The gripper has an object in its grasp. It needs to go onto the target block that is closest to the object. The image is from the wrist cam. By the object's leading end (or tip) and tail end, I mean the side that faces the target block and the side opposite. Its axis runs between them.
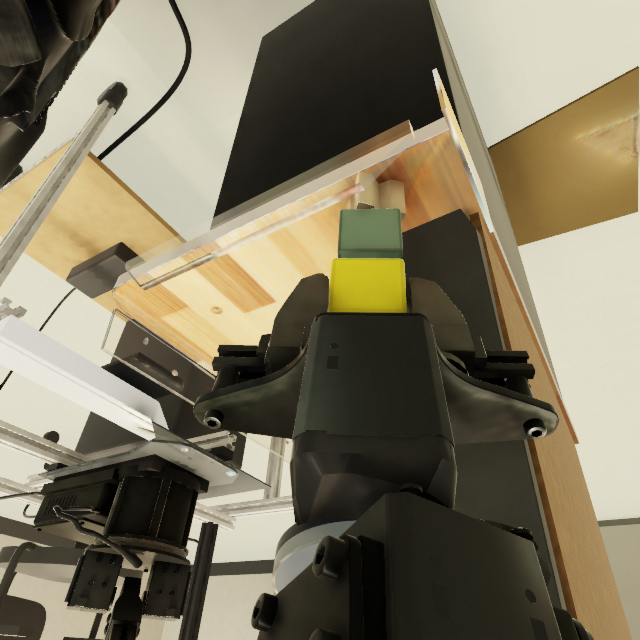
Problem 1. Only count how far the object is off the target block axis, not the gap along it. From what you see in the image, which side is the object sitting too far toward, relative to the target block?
The left
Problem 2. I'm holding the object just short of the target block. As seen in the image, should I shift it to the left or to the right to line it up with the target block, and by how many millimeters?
To the right, 1.6 mm
